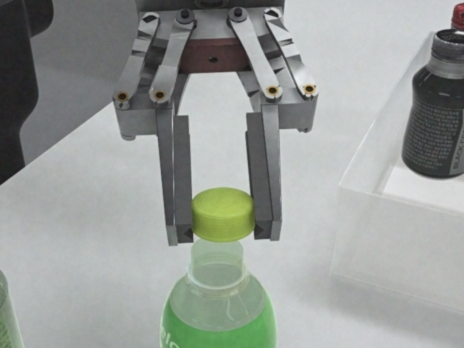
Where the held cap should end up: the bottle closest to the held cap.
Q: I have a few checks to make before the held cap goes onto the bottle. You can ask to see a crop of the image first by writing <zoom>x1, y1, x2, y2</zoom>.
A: <zoom>160, 150, 290, 280</zoom>
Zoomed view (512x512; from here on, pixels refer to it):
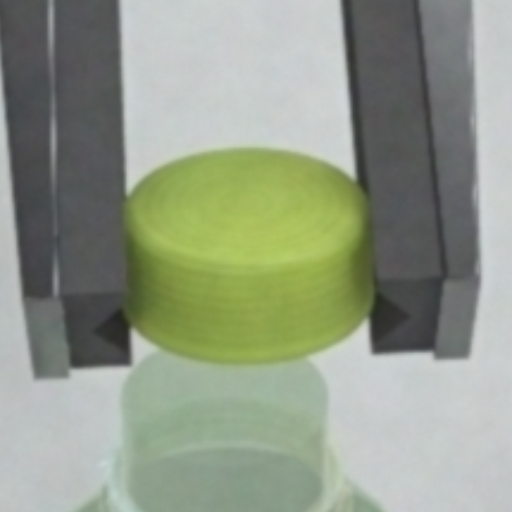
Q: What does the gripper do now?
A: Swing the held cap's top 5° nearer to the camera, pivoting on its leading end. Shift the held cap 3 mm to the left and 2 mm nearer to the camera. Then slide it straight on.
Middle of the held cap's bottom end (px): [247, 295]
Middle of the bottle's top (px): [224, 397]
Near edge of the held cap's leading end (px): [249, 365]
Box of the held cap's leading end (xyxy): [120, 231, 374, 365]
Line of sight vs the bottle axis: 51°
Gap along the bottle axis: 14 mm
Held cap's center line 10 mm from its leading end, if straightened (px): [246, 228]
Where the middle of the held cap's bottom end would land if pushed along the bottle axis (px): [248, 388]
